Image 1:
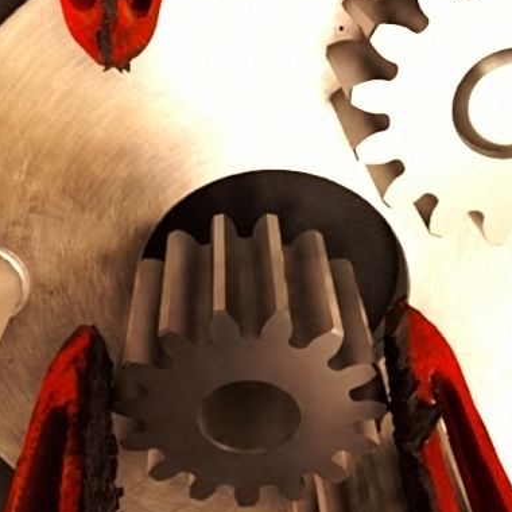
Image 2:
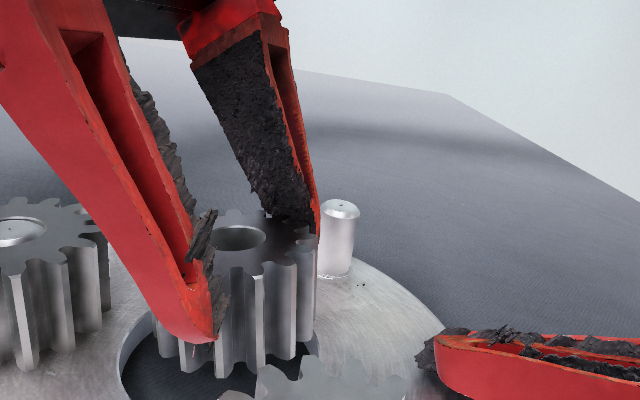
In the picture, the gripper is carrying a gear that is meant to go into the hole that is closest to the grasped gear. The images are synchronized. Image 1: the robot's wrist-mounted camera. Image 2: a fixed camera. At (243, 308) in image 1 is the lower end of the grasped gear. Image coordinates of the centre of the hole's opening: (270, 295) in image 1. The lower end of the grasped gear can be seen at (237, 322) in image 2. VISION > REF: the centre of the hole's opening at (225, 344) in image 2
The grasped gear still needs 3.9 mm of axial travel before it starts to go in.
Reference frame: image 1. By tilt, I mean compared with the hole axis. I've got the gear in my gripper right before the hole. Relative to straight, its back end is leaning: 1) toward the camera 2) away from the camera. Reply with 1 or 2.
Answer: 2

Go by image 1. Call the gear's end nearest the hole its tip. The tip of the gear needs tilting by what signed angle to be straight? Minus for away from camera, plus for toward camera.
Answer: -7°
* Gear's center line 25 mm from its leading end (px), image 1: (248, 416)
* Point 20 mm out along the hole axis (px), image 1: (278, 362)
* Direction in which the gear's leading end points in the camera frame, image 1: [0.03, -0.48, 0.88]
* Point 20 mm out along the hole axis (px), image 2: (229, 281)
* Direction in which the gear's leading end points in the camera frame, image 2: [-0.03, 0.95, 0.32]
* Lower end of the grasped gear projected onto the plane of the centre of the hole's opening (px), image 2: (236, 333)
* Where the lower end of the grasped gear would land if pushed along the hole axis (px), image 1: (243, 297)
